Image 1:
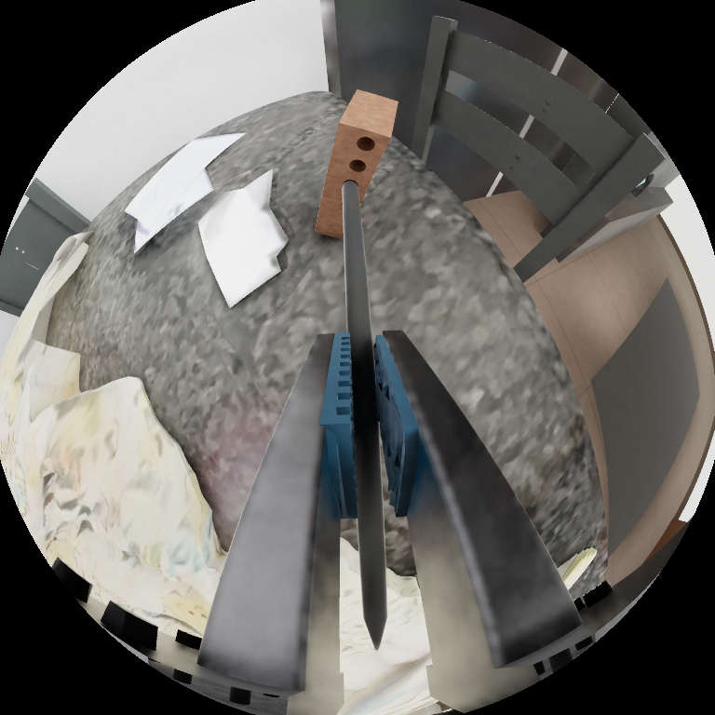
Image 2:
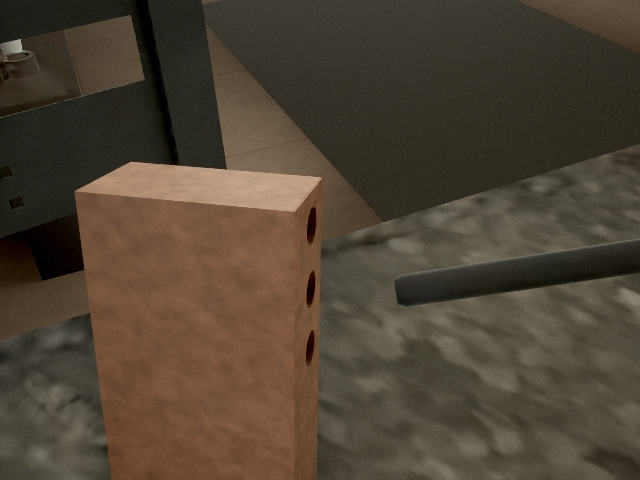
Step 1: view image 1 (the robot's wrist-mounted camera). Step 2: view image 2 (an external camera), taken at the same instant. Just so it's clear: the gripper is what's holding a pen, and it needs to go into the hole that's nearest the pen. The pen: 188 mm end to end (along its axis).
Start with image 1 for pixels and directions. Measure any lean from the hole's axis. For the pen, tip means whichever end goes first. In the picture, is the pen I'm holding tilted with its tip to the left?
Yes
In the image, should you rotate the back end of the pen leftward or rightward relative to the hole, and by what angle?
Leftward, 10°
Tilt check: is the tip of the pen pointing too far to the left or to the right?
left
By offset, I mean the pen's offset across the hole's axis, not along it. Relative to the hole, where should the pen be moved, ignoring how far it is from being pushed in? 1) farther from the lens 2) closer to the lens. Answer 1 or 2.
1
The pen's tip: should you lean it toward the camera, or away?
toward
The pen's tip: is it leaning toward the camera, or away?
away
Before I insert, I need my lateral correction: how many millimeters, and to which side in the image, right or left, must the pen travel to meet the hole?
0.8 mm, right
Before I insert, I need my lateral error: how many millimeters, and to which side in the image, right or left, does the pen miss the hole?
0.8 mm, left
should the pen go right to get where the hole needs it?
yes
